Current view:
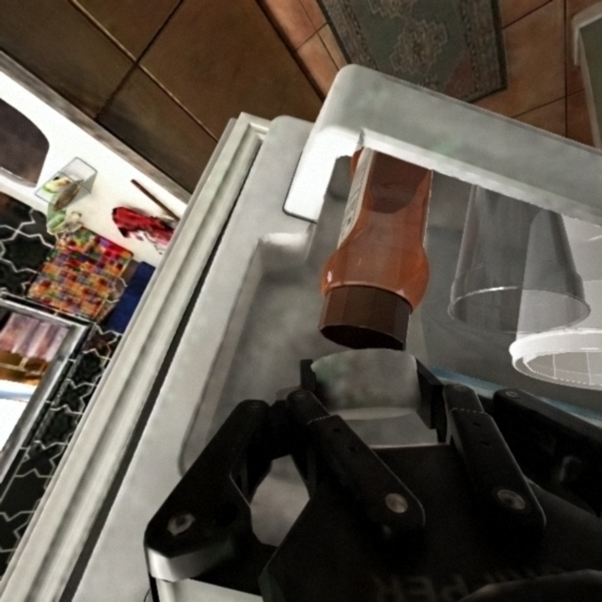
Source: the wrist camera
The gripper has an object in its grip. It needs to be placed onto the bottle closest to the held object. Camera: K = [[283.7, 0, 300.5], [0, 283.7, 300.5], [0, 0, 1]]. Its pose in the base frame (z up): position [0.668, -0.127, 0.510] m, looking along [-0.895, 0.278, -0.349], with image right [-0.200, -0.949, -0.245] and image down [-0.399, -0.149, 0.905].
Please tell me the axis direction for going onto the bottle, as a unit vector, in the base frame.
[0.00, 0.00, -1.00]
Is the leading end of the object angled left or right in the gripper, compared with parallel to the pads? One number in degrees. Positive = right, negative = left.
1
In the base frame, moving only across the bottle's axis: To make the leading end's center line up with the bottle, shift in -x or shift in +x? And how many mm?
2.5 mm +x
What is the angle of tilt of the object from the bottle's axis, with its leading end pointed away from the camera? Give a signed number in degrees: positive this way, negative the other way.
6
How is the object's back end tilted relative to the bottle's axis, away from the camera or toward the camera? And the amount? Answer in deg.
6° toward
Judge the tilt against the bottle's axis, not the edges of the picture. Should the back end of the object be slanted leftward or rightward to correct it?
It should be slanted leftward.
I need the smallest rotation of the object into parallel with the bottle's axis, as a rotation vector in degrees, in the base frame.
[-17, -5, 0]
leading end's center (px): (361, 365)
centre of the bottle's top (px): (360, 340)
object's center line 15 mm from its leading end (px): (365, 394)
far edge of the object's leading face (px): (359, 378)
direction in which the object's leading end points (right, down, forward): [-0.02, -0.87, 0.49]
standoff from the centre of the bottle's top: 12.8 mm
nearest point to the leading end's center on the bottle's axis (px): (355, 363)
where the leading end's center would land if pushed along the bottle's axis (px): (365, 342)
